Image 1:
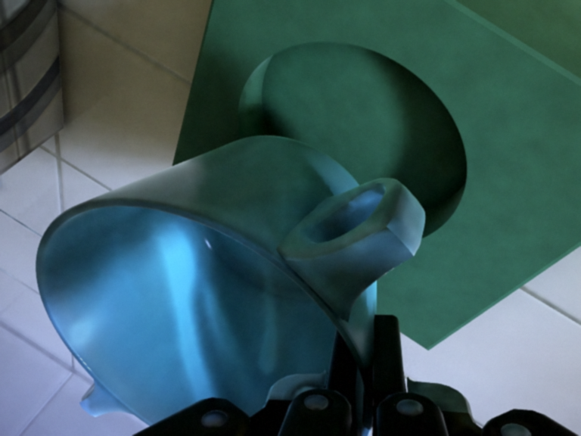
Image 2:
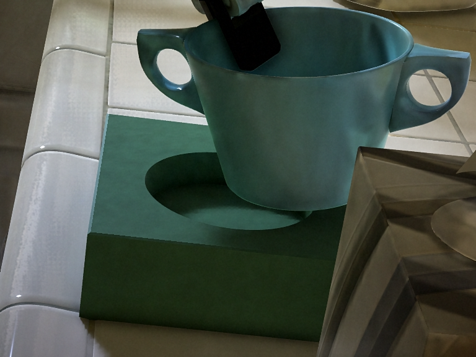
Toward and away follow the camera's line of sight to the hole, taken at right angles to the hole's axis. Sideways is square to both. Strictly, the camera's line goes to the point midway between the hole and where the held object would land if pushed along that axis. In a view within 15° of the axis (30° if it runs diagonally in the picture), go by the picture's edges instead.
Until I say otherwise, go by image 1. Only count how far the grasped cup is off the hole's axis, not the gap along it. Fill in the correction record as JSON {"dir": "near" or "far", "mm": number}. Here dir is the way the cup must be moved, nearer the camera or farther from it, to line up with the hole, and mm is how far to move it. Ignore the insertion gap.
{"dir": "near", "mm": 30}
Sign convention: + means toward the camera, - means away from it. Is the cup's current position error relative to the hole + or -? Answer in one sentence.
The error is -.
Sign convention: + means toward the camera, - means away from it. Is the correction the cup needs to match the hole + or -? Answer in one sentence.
The correction is +.
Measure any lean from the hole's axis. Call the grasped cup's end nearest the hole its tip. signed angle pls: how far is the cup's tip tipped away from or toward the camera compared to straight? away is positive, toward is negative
+9.1°
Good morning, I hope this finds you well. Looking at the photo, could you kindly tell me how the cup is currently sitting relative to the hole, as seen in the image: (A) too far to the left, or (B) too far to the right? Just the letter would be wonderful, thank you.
A
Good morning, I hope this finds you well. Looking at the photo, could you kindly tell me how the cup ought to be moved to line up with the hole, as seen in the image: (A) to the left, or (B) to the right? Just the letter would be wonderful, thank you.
B
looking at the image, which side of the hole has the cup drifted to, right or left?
left
